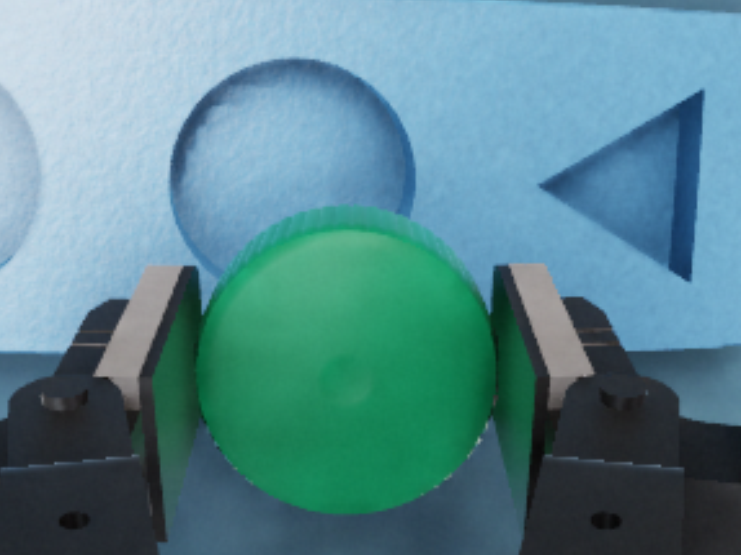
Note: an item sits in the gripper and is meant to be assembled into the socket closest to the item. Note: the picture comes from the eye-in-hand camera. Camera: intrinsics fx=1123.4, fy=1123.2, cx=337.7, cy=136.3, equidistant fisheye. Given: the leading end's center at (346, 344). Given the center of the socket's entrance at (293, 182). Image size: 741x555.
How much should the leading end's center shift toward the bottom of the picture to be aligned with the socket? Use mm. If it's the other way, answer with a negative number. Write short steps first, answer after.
Leading end at (346, 344), socket at (293, 182)
Gap along the axis ≈ 32.5 mm
Pushed straight in, it lands at (322, 292)
Its miss has a component of 110.2 px toward the bottom of the picture
Scale that way ≈ 5.67 px/mm
Offset = 110.2 / 5.67 = 19.4 mm
=> -19.4
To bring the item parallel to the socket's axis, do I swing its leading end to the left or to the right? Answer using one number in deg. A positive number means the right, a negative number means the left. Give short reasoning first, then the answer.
Leading end at (346, 344)
10 mm back along its center line: (346, 364)
If it were straight, that would be at (355, 364)
The difference has a component of 9.3 px to the left
At about 7.18 px/mm, that's 9.3 / 7.18 = 1.3 mm
Its tail end leans asin(1.3 / 10) = 7° that way, so its leading end points to the right
=> -7
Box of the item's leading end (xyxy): [204, 203, 488, 475]
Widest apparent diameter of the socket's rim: 248 px
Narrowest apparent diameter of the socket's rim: 243 px
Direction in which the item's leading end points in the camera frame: [0.01, -0.09, 1.00]
